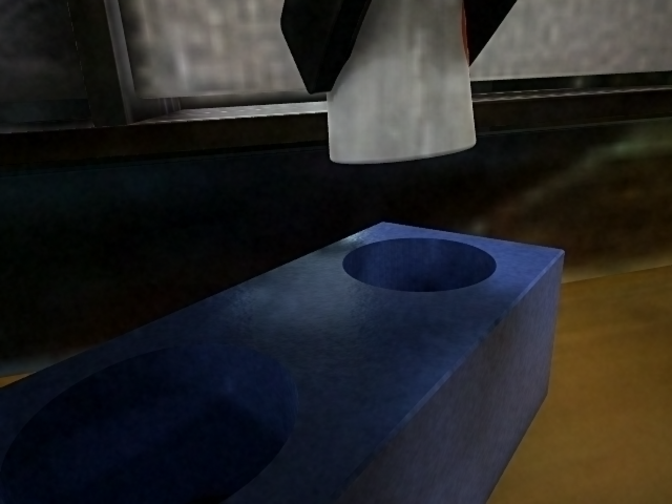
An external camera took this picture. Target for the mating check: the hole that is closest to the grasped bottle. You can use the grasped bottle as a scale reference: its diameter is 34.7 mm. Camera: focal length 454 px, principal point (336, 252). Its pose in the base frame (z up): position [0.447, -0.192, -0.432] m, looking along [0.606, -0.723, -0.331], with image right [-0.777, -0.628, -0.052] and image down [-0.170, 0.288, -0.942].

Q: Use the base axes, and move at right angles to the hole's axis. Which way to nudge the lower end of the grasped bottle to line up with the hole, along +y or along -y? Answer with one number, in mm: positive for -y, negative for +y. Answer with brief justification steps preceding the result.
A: Move right ≈ 4.0 mm, along [-0.86, -0.50, 0.00]
Move to the far side ≈ -0.9 mm, along [0.50, -0.86, 0.00]
y: 4.0 × -0.5 + -0.9 × -0.86 = -1.2 mm
Final answer: 1.2
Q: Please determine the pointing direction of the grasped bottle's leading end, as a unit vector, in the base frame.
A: [-0.07, -0.02, -1.00]
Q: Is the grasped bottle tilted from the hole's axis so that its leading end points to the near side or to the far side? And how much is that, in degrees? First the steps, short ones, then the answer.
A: Leading end at (401, 152)
30 mm back along its center line: (390, 15)
If it were straight, that would be at (400, 14)
The difference has a component of 0.3 px to the far side
At about 0.69 px/mm, that's 0.3 / 0.69 = 0.4 mm
Its tail end leans asin(0.4 / 30) = 1° that way, so its leading end points to the near side
Final answer: near side, 1°
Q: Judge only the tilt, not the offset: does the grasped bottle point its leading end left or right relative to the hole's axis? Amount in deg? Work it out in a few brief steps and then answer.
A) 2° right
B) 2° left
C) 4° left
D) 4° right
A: Leading end at (401, 152)
30 mm back along its center line: (390, 15)
If it were straight, that would be at (400, 14)
The difference has a component of 9.9 px left
At about 4.57 px/mm, that's 9.9 / 4.57 = 2.2 mm
Its tail end leans asin(2.2 / 30) = 4° that way, so its leading end points right
Final answer: D
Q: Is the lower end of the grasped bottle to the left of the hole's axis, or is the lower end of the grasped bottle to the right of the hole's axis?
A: left
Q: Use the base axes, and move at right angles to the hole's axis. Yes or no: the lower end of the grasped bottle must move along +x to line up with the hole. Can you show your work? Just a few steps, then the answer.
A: Move right ≈ 4.0 mm, along [-0.86, -0.50, 0.00]
Move to the far side ≈ -0.9 mm, along [0.50, -0.86, 0.00]
x: 4.0 × -0.86 + -0.9 × 0.5 = -3.9 mm
Final answer: no
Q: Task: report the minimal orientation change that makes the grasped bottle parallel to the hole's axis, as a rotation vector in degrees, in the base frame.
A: [1, -4, 0]
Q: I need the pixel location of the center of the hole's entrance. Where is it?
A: (417, 260)
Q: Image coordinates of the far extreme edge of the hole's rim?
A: (416, 237)
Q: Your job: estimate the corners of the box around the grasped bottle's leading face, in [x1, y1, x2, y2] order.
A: [330, 142, 475, 164]
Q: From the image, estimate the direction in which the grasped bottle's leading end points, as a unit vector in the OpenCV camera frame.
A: [0.12, 0.94, 0.30]
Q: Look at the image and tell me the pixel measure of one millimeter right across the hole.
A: 3.9
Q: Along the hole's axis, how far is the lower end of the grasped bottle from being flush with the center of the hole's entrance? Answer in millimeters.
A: 27.7 mm
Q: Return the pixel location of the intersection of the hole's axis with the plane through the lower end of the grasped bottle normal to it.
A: (418, 152)
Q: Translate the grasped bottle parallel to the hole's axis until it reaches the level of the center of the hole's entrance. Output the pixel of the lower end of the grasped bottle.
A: (401, 259)
